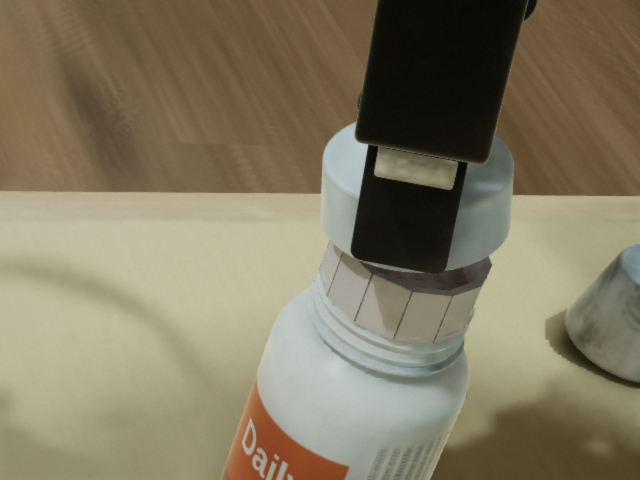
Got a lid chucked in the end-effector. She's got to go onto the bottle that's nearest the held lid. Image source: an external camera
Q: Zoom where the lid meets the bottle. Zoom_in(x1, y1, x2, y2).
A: zoom_in(250, 80, 580, 410)
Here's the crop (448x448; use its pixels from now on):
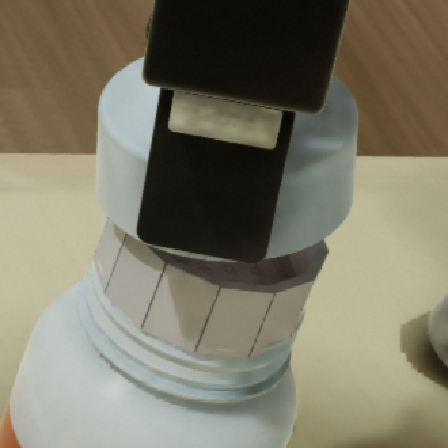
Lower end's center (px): (224, 189)
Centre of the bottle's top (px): (223, 221)
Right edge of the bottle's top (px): (327, 262)
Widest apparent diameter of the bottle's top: 218 px
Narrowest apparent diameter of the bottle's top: 120 px
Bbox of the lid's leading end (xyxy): [95, 122, 352, 262]
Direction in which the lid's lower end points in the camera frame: [-0.01, 0.83, 0.55]
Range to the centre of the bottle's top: 48.5 cm
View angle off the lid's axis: 57 degrees
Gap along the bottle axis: 6.8 mm
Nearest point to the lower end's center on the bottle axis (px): (235, 191)
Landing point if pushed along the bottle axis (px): (212, 220)

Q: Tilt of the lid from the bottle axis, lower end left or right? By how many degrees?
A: Right, 15 degrees

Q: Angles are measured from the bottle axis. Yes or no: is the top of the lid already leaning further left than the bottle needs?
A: yes

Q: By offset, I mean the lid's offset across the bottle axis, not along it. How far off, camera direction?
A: 0.8 mm too close to the camera.

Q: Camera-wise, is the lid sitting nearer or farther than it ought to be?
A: nearer
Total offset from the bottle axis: 2.1 mm
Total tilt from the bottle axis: 16 degrees
